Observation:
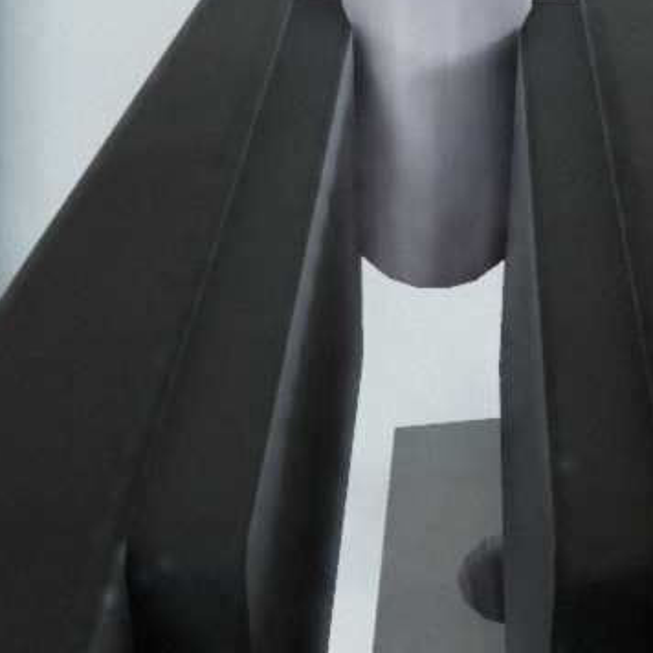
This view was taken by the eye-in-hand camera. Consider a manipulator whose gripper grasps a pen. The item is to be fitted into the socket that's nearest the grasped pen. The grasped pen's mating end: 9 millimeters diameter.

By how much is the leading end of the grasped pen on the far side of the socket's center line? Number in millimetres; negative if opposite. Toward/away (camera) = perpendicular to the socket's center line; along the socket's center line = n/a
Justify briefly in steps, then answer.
Leading end at [434, 247], socket at [532, 573]
Gap along the axis ≈ 29.1 mm
Pushed straight in, it lands at [498, 646]
Its miss has a component of 67.8 px closer to the camera
Scale that way ≈ 10.53 px/mm
Offset = 67.8 / 10.53 = 6.4 mm
=> -6.4
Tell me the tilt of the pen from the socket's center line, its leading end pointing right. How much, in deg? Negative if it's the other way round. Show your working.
Leading end at [434, 247]
10 mm back along its center line: [435, 86]
If it were straight, that would be at [406, 73]
The difference has a component of 27.5 px right
At about 20.05 px/mm, that's 27.5 / 20.05 = 1.4 mm
Its tail end leans asin(1.4 / 10) = 8° that way, so its leading end points left
=> -8
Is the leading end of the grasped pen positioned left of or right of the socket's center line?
left
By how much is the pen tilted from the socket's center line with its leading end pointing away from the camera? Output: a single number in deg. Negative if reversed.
10
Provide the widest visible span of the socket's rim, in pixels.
152 px
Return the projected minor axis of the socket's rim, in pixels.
100 px
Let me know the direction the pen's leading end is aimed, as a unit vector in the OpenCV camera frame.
[0.01, 0.78, 0.62]
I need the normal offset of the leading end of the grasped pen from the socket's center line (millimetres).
7.1 mm
